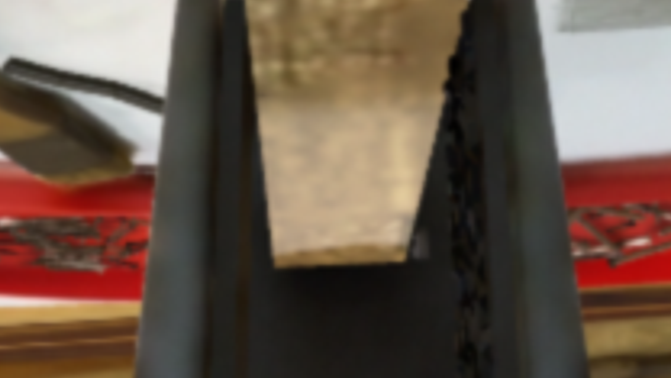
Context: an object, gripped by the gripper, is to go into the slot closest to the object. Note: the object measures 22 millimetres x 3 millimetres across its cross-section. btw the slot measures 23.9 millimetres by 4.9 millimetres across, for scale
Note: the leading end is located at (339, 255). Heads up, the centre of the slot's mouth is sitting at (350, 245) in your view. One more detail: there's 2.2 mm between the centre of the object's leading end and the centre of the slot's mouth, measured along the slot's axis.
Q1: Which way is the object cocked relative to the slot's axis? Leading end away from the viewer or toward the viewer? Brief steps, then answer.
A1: Leading end at (339, 255)
50 mm back along its center line: (345, 160)
If it were straight, that would be at (344, 139)
The difference has a component of 20.5 px toward the viewer
At about 6.92 px/mm, that's 20.5 / 6.92 = 3.0 mm
Its back end leans asin(3.0 / 50) = 3° that way, so its leading end points away from the viewer
=> Away

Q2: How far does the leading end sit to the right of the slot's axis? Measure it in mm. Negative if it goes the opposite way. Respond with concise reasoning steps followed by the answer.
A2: Leading end at (339, 255), slot at (350, 245)
Gap along the axis ≈ 2.2 mm
Pushed straight in, it lands at (339, 259)
Its miss has a component of 10.1 px to the left
Scale that way ≈ 5.81 px/mm
Offset = 10.1 / 5.81 = 1.7 mm
=> -1.7

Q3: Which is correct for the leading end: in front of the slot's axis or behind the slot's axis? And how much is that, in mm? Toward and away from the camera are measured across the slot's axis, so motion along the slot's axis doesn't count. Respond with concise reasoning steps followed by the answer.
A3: Leading end at (339, 255), slot at (350, 245)
Gap along the axis ≈ 2.2 mm
Pushed straight in, it lands at (339, 259)
Its miss has a component of 14.7 px toward the viewer
Scale that way ≈ 5.73 px/mm
Offset = 14.7 / 5.73 = 2.6 mm
=> 2.6 mm in front

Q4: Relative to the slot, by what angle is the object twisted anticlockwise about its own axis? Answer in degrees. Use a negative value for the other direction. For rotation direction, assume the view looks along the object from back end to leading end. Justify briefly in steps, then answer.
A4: Across its leading end, its midline runs from (274, 258) to (403, 252)
Matched to the slot, that would run from (274, 257) to (403, 253)
So it's rolled about 1° anticlockwise
=> 1
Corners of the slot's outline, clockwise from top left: (280, 233), (418, 229), (419, 257), (280, 261)
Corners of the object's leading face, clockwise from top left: (274, 249), (403, 243), (404, 261), (274, 267)
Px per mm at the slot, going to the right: 5.8
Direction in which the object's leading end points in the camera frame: [-0.05, 0.49, 0.87]
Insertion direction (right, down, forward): [-0.04, 0.54, 0.84]
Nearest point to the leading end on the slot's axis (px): (350, 241)
